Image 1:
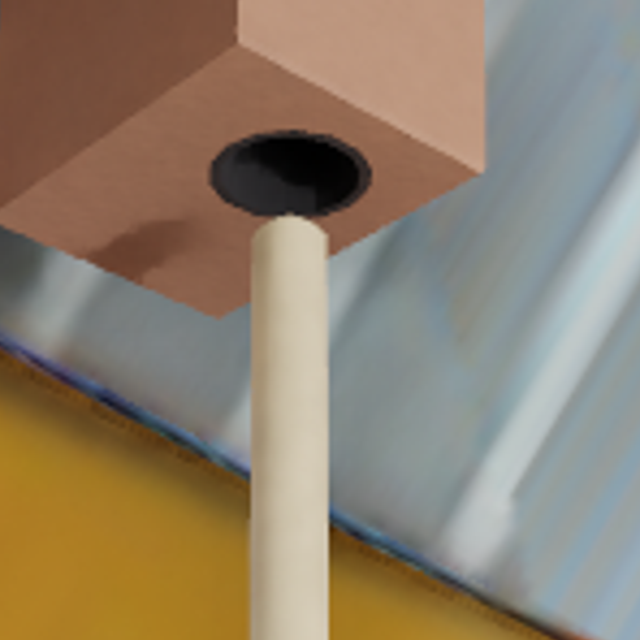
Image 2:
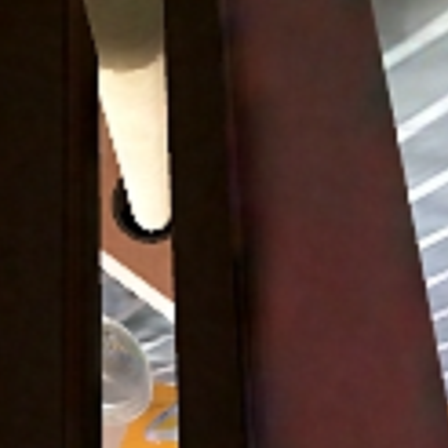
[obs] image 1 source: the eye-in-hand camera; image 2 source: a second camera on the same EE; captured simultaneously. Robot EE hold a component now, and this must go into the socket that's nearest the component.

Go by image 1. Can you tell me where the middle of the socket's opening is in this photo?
(290, 176)

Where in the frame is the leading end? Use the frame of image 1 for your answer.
(289, 226)

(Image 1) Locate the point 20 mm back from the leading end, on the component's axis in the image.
(288, 522)

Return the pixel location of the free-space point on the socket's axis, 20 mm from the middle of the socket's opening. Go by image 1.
(280, 463)

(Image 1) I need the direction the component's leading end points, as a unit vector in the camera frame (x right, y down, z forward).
[0.02, -0.93, 0.38]

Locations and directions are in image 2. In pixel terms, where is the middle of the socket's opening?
(151, 203)

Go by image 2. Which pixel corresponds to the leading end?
(152, 212)

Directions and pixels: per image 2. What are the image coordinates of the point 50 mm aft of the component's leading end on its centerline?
(146, 175)

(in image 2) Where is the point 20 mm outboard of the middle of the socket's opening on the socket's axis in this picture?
(153, 188)

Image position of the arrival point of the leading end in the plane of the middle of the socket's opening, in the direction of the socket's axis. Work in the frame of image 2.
(151, 215)

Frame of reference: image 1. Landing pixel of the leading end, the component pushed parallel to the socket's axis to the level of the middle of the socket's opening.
(291, 163)

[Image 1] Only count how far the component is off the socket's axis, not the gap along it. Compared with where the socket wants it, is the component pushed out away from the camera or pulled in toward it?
Pulled in

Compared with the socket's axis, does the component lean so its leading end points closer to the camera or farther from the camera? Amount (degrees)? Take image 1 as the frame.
farther, 1°

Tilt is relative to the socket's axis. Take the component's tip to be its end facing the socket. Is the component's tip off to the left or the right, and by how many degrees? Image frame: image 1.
The left, 2°

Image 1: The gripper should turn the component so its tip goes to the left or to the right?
So the tip goes to the right.
